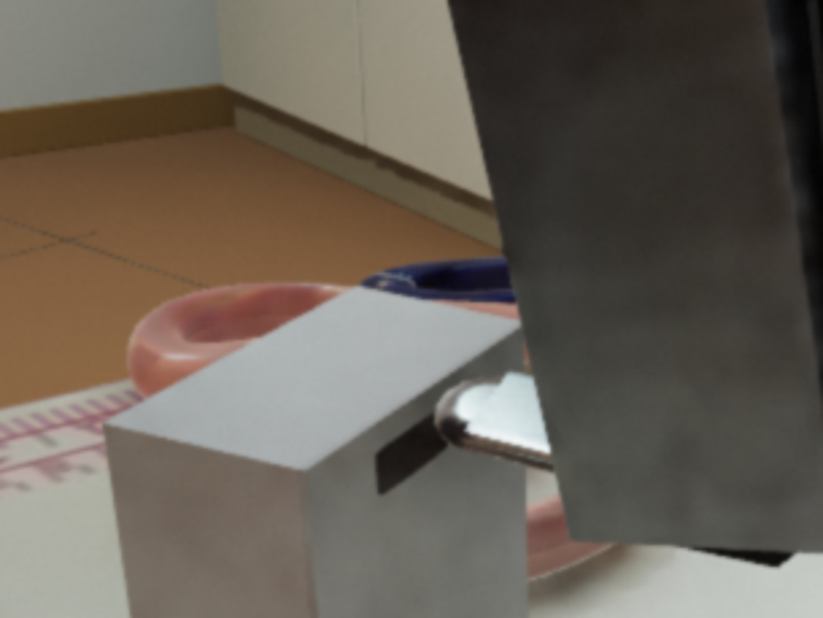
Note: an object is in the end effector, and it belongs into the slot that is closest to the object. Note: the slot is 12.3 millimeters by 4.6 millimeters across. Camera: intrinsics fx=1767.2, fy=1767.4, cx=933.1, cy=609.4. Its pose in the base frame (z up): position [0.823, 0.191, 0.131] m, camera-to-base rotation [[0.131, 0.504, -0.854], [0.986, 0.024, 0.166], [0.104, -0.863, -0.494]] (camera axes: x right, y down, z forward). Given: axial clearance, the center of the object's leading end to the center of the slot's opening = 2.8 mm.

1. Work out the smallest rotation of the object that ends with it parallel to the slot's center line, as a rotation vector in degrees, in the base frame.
[1, 0, -1]
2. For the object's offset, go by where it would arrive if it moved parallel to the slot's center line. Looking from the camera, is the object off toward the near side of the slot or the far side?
Near side
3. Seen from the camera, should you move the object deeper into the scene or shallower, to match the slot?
Deeper
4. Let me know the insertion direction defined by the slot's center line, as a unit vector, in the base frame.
[-0.40, -0.91, 0.00]
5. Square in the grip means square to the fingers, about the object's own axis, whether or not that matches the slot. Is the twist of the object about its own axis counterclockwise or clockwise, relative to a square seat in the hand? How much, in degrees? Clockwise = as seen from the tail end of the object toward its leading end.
counterclockwise, 18 degrees
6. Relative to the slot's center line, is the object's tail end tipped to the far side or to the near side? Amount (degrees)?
far side, 1 degree
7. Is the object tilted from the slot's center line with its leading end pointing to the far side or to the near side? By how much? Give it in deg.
near side, 1 degree
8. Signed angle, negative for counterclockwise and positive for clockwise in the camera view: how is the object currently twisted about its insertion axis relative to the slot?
-17°
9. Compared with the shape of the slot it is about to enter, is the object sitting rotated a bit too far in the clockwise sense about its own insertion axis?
No
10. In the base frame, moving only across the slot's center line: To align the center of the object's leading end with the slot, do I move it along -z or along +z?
-z
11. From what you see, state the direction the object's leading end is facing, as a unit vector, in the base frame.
[-0.39, -0.92, 0.01]
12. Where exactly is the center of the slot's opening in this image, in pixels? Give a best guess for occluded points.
(413, 449)
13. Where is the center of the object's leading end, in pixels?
(440, 399)
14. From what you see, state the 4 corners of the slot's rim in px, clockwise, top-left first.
(374, 452), (447, 402), (449, 447), (377, 500)
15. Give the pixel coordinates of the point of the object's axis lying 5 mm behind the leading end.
(492, 411)
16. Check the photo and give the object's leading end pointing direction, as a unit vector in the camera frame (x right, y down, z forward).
[-0.96, -0.23, 0.18]
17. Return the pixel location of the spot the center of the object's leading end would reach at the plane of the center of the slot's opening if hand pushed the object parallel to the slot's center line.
(412, 393)
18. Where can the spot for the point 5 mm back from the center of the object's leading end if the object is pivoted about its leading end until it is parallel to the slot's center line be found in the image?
(492, 411)
